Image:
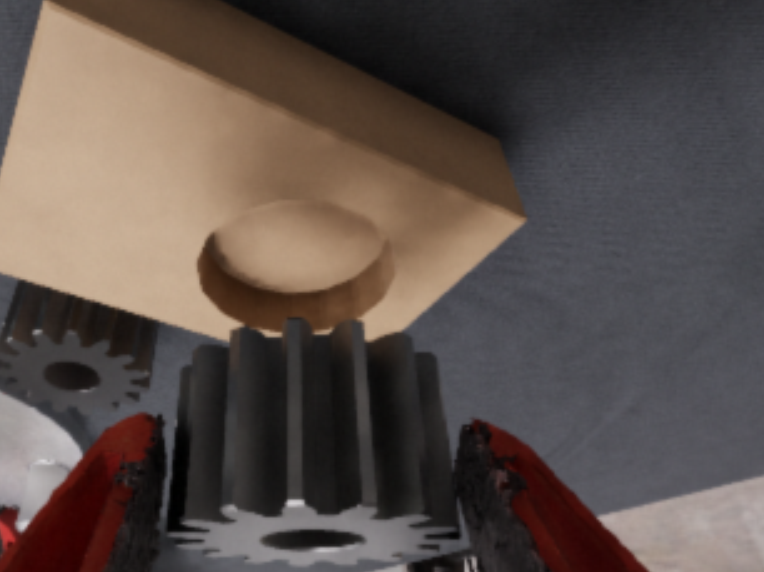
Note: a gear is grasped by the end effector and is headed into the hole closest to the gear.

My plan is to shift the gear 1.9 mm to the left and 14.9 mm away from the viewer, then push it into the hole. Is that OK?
No. Tilt the gear's back end 8 deg toward the viewer, pivoting on its leading end. Then make that move, and push it straight in.
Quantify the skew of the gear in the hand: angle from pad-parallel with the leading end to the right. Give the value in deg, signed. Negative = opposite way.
0
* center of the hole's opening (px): [296, 274]
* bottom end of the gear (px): [309, 379]
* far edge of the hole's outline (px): [298, 333]
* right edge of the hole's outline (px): [396, 271]
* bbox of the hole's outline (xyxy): [197, 200, 394, 333]
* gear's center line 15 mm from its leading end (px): [311, 468]
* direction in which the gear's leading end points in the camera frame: [0.01, -0.84, 0.53]
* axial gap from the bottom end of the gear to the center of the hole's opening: 36.7 mm
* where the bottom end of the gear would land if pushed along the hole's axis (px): [303, 225]
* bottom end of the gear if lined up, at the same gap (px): [299, 423]
